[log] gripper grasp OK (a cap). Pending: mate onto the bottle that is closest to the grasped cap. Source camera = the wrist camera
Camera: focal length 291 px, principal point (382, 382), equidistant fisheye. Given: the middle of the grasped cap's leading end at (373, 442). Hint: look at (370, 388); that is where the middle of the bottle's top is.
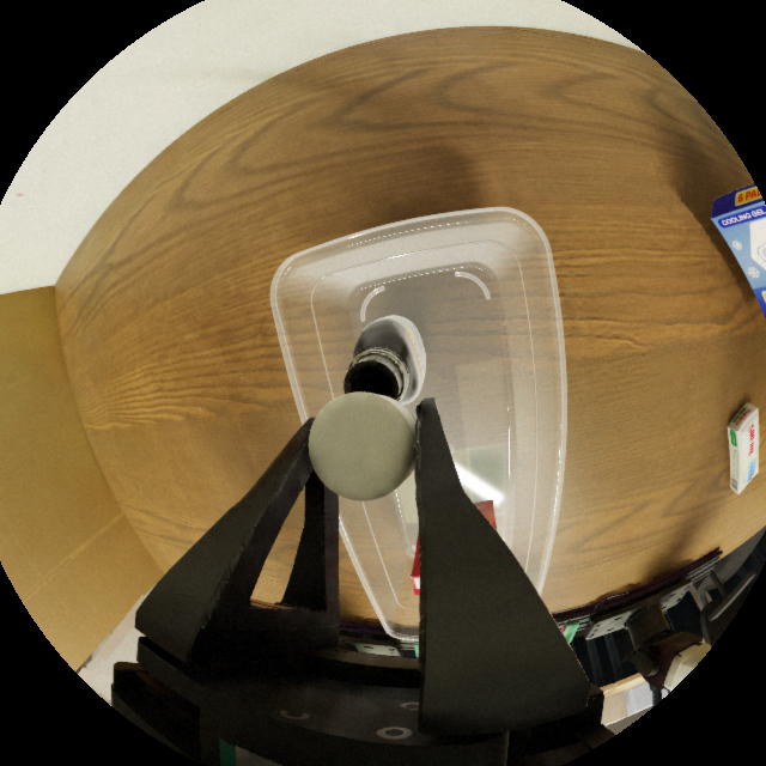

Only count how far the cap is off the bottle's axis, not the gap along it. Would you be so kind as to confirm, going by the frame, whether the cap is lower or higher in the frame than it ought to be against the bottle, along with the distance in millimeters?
Lower, 5 mm
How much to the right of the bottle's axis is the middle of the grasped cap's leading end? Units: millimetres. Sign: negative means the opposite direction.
10
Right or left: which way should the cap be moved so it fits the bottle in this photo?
left
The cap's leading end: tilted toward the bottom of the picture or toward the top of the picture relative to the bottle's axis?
Down
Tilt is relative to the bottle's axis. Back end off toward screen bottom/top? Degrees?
Toward screen top, 22.7°
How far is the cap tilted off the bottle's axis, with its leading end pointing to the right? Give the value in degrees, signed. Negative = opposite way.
3.1
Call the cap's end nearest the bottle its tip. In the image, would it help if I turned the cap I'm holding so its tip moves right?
No
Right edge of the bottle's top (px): (398, 390)
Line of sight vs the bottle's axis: 22.1 degrees
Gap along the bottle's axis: 39 mm
